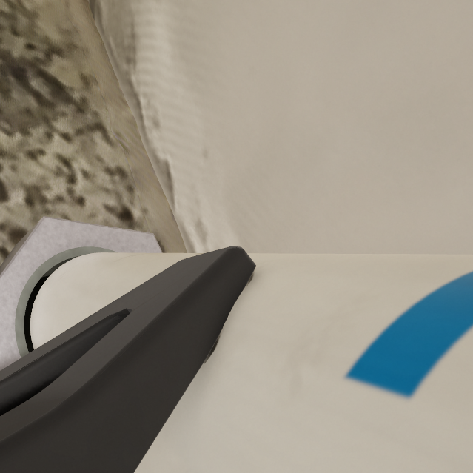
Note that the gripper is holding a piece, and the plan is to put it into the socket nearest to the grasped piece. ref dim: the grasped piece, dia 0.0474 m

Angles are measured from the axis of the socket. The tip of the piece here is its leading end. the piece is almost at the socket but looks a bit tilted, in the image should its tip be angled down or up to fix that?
its tip should be angled down.
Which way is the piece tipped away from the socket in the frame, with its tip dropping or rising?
rising
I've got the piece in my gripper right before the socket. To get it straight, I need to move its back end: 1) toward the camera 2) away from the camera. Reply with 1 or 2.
2
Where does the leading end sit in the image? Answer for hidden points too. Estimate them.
(101, 324)
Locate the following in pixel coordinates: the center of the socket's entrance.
(94, 325)
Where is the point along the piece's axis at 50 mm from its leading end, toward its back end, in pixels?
(144, 346)
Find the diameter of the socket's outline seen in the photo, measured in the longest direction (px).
146 px
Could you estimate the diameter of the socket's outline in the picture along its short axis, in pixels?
135 px
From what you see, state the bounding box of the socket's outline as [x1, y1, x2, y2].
[24, 255, 160, 400]
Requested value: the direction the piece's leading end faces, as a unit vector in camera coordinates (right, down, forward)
[-0.20, 0.02, 0.98]
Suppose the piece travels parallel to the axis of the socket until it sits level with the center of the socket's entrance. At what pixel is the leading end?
(95, 326)
